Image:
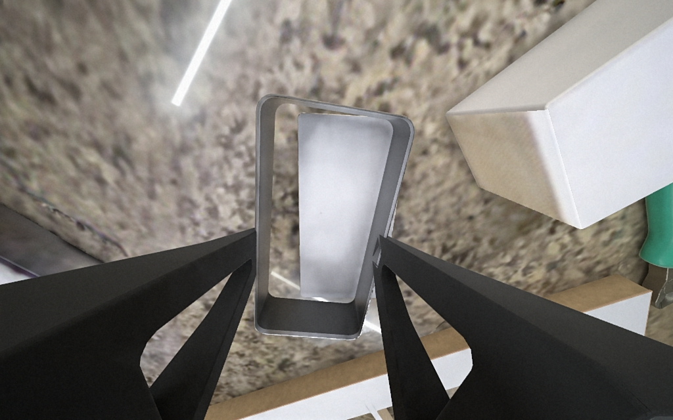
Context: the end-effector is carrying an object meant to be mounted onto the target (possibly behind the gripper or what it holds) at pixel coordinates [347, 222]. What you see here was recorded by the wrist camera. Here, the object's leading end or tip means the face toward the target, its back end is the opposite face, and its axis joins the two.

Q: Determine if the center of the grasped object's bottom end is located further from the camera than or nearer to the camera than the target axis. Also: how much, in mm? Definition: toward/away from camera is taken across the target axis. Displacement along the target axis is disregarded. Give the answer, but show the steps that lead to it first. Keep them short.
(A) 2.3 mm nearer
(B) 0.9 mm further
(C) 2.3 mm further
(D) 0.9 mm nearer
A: Leading end at (322, 222), target at (347, 222)
Gap along the axis ≈ 2.5 mm
Pushed straight on, it lands at (322, 219)
Its miss has a component of 4.1 px nearer to the camera
Scale that way ≈ 1.76 px/mm
Offset = 4.1 / 1.76 = 2.3 mm
Answer: A

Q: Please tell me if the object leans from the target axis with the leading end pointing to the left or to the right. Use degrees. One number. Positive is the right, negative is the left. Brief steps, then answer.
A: Leading end at (322, 222)
20 mm back along its center line: (320, 242)
If it were straight, that would be at (321, 242)
The difference has a component of 0.1 px to the left
At about 2.4 px/mm, that's 0.1 / 2.4 = 0.0 mm
Its back end leans asin(0.0 / 20) = 0° that way
Answer: 0

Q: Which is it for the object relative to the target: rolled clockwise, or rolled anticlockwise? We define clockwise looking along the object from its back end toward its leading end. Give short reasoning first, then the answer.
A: Across its leading end, its midline runs from (269, 215) to (372, 227)
Matched to the target, that would run from (269, 220) to (373, 223)
So it's rolled about 5° clockwise
Answer: Clockwise

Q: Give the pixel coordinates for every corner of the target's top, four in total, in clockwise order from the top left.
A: (296, 110), (412, 118), (381, 298), (299, 297)

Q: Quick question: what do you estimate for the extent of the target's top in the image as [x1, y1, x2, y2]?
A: [296, 110, 412, 298]

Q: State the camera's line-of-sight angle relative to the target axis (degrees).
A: 26

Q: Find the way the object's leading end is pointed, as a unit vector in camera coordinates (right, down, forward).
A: [-0.04, -0.37, 0.93]

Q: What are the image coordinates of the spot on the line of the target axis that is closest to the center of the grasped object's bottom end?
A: (347, 224)
